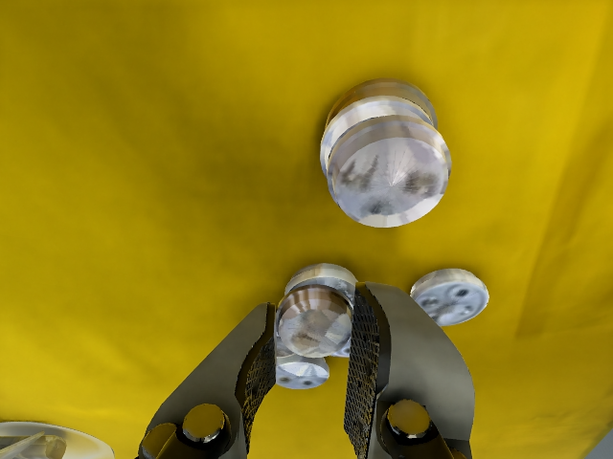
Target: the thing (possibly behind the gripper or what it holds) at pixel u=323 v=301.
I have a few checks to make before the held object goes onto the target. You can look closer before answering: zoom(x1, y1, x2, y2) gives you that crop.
zoom(220, 210, 400, 390)
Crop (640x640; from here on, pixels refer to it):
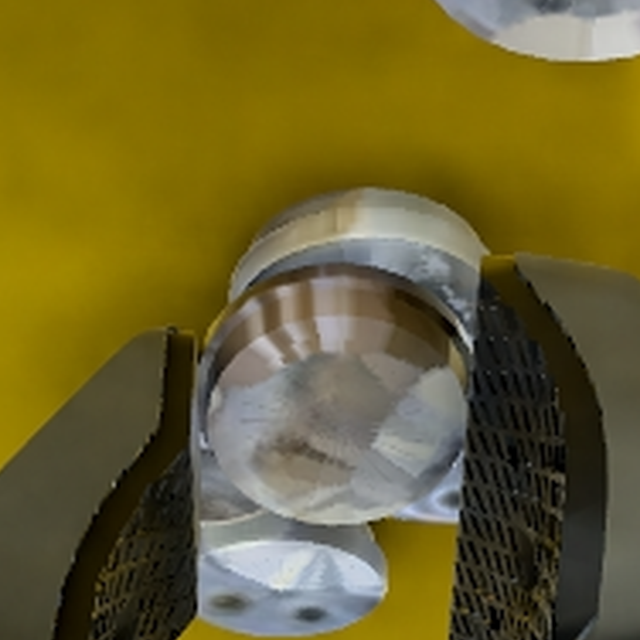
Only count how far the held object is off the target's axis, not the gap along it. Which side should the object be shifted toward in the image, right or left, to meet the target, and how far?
Right, 3.0 mm
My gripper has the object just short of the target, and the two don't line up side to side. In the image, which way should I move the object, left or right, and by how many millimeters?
Right, 3.0 mm
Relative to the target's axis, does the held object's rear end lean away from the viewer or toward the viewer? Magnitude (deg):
19° toward
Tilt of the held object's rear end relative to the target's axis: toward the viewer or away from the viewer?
Toward
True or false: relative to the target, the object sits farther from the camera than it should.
True
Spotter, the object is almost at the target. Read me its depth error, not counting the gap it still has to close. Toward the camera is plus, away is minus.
-2.9 mm
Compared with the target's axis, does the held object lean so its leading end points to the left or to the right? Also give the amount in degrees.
1° left
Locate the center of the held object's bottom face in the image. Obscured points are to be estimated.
(335, 378)
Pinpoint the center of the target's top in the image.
(367, 322)
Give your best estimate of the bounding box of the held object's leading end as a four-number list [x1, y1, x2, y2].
[195, 258, 475, 489]
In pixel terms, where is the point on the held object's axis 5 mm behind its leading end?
(337, 413)
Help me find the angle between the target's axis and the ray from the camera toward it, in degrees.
54
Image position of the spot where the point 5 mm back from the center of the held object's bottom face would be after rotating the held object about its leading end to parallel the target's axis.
(336, 425)
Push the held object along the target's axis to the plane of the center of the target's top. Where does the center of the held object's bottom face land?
(335, 342)
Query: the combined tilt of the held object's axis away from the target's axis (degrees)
19
